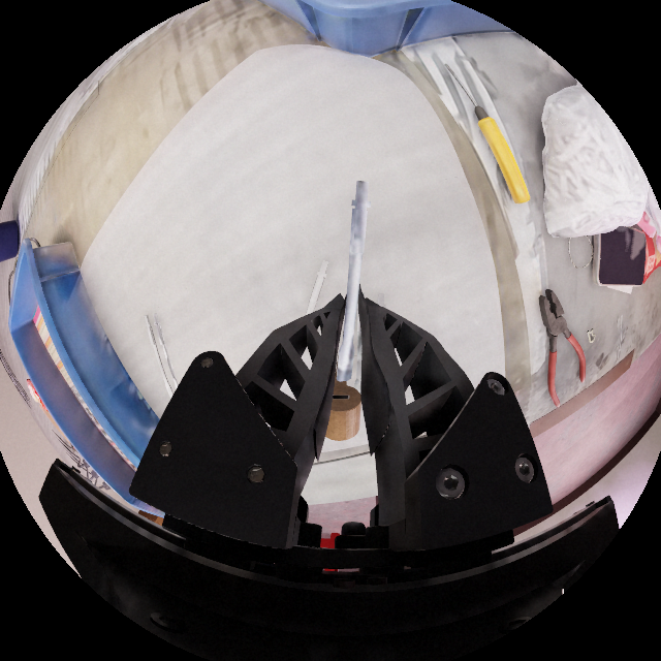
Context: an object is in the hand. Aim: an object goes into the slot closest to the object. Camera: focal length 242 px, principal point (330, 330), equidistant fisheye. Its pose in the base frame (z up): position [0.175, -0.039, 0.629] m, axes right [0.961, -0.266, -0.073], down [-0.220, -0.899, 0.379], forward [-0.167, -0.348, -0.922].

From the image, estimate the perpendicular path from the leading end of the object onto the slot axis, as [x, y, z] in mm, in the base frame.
[-2.3, 0.6, -3.0]
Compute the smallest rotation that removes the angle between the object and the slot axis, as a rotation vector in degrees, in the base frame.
[-6, 2, 5]
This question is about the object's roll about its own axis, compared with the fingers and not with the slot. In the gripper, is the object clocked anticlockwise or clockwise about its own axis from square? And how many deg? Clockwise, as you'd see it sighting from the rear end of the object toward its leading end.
Unclear from this view: somewhere between 11° anticlockwise and 40° anticlockwise. I'd look again from closer, or from another side.
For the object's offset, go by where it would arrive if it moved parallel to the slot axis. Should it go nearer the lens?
No
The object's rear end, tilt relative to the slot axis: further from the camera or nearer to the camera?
nearer
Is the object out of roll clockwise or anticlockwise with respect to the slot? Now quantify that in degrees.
Hard to tell from this view: somewhere between 2° anticlockwise and 31° anticlockwise. I'd look again from closer, or from another side.
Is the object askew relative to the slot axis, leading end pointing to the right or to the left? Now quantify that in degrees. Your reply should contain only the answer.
4° left
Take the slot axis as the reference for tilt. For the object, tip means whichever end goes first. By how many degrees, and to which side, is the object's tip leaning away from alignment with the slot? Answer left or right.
4 degrees, left
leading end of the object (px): (343, 380)
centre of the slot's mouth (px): (339, 397)
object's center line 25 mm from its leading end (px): (348, 339)
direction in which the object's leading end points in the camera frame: [-0.05, 0.87, 0.49]
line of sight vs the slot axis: 52°
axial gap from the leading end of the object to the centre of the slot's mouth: 13.1 mm
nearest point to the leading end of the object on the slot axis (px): (339, 377)
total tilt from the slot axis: 8°
